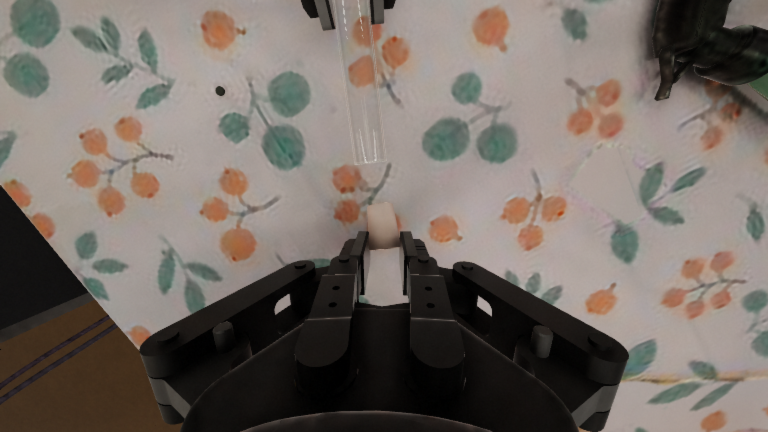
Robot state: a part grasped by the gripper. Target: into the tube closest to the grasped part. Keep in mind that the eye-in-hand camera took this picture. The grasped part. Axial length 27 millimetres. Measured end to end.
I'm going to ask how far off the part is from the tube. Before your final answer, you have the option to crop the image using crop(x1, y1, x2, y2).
crop(290, 120, 430, 260)
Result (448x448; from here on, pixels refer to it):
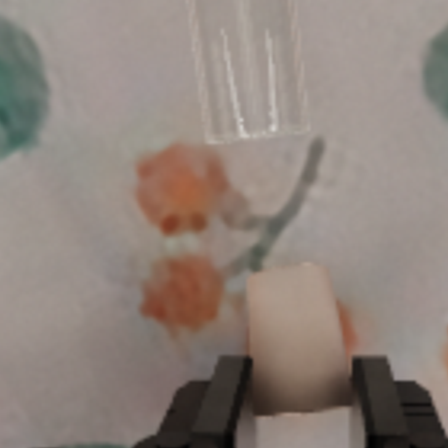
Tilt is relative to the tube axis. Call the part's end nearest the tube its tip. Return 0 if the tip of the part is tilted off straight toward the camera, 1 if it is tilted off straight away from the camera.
1
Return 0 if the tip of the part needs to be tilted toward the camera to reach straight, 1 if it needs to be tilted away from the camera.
0
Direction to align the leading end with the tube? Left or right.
left
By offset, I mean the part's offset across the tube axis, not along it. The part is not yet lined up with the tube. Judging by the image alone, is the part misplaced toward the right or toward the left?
Toward the right
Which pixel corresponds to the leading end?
(288, 272)
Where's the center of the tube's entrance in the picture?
(258, 137)
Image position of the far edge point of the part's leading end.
(288, 279)
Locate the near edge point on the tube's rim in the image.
(257, 136)
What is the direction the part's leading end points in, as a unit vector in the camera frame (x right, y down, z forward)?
[-0.12, -0.98, 0.14]
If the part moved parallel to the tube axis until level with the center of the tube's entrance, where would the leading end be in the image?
(271, 136)
